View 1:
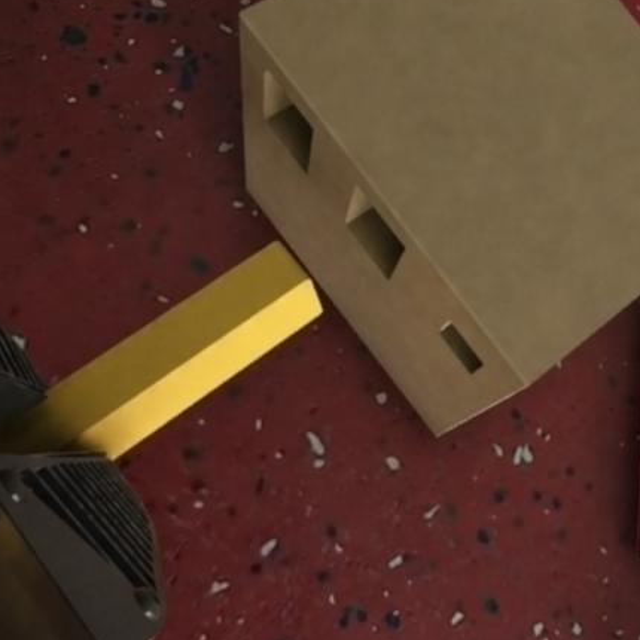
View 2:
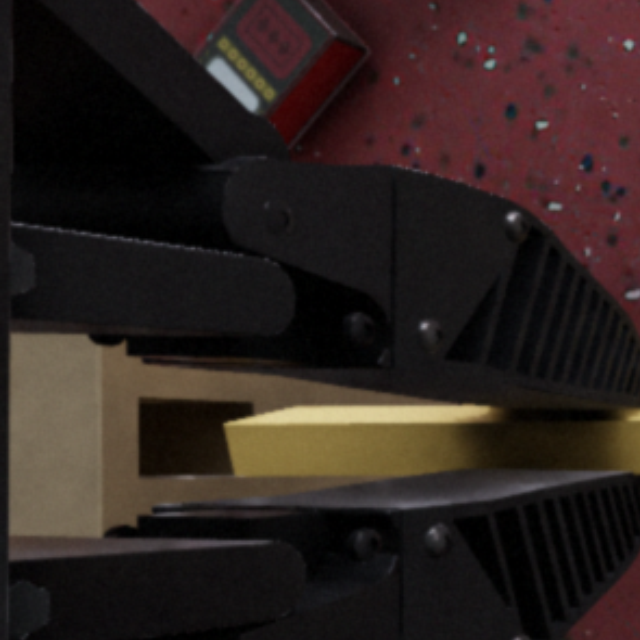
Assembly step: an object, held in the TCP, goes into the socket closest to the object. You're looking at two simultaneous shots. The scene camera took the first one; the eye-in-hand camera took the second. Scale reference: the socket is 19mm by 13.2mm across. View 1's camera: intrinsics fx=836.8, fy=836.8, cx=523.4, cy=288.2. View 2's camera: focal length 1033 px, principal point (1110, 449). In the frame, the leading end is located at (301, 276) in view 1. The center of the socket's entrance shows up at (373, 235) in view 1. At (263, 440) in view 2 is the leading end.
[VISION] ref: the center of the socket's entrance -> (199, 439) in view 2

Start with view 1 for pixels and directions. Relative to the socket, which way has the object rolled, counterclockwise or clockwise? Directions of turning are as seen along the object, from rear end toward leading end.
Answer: counterclockwise
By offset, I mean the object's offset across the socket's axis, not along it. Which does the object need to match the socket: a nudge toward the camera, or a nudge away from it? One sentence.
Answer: It needs a nudge away from the camera.
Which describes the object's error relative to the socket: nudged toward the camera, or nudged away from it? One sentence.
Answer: It's nudged toward the camera.
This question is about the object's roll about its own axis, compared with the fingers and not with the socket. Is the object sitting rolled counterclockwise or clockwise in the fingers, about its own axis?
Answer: counterclockwise
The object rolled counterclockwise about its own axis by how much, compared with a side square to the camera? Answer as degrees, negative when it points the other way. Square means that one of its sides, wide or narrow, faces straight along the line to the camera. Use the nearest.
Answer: 25.3
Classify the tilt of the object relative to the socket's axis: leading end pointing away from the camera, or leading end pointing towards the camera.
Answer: towards
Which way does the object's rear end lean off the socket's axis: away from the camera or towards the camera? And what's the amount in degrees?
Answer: away, 4.8°
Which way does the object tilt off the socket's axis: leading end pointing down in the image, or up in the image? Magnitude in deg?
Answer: up, 1.2°
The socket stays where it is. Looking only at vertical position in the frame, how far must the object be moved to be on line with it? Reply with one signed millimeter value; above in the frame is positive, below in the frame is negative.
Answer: -0.7 mm
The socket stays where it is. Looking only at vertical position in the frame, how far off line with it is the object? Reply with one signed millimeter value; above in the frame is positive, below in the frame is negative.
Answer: +0.7 mm
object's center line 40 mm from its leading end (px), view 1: (73, 432)
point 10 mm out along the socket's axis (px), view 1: (324, 267)
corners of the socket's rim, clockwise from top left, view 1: (355, 183), (405, 248), (388, 281), (344, 223)
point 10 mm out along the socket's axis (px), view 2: (250, 438)
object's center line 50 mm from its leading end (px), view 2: (557, 438)
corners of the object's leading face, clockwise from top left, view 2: (219, 424), (294, 407), (304, 455), (231, 476)
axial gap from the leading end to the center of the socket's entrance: 14.4 mm
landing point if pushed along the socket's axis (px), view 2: (188, 440)
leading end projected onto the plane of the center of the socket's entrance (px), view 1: (373, 230)
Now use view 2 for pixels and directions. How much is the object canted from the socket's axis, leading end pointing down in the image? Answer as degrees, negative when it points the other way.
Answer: 0.1
